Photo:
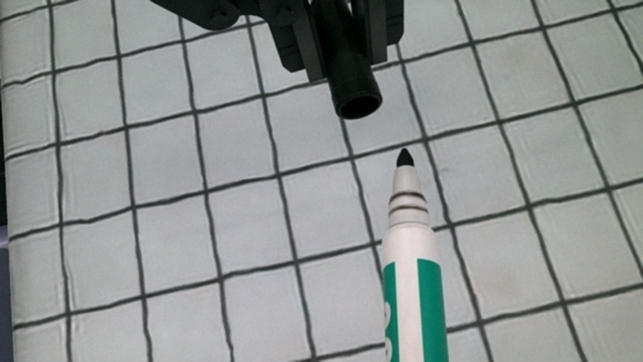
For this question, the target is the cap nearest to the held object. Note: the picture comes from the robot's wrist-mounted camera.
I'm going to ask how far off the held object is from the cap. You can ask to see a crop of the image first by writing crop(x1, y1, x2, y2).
crop(290, 40, 490, 240)
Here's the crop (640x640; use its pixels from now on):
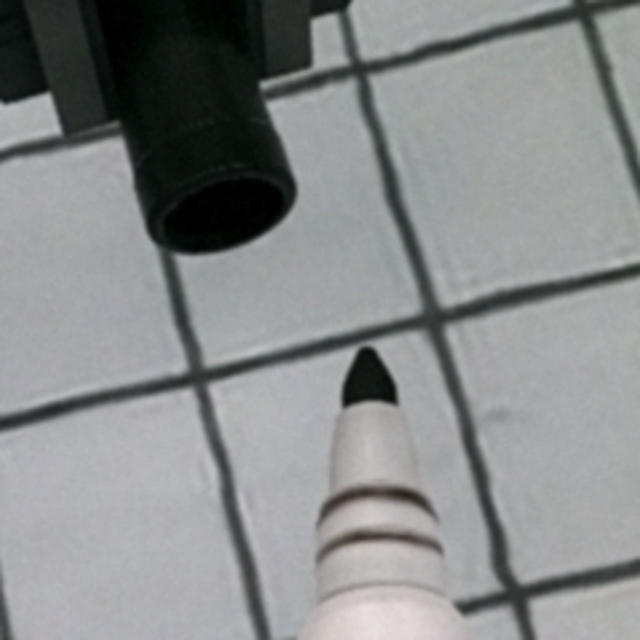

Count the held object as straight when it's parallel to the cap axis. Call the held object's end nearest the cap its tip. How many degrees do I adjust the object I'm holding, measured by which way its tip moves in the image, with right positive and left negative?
-13°

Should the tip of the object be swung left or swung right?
It should be swung left.

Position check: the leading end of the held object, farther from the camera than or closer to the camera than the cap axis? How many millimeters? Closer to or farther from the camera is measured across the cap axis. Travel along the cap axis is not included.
3.6 mm closer

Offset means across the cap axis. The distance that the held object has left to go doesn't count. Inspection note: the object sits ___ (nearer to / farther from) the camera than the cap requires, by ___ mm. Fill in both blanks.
Nearer to, 3.6 mm

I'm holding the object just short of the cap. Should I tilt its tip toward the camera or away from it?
Toward the camera.

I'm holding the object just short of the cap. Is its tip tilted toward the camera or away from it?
Away from the camera.

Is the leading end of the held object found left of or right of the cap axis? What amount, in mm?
9.3 mm right

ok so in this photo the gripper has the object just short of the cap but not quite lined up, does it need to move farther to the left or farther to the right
farther to the left
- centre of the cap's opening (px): (223, 214)
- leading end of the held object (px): (366, 349)
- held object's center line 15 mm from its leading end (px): (374, 483)
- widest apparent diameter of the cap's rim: 126 px
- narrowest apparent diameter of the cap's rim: 63 px
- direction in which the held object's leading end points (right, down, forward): [0.01, -0.85, 0.52]
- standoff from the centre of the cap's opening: 21.3 mm
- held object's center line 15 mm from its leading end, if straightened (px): (412, 486)
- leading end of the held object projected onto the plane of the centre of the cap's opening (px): (305, 168)
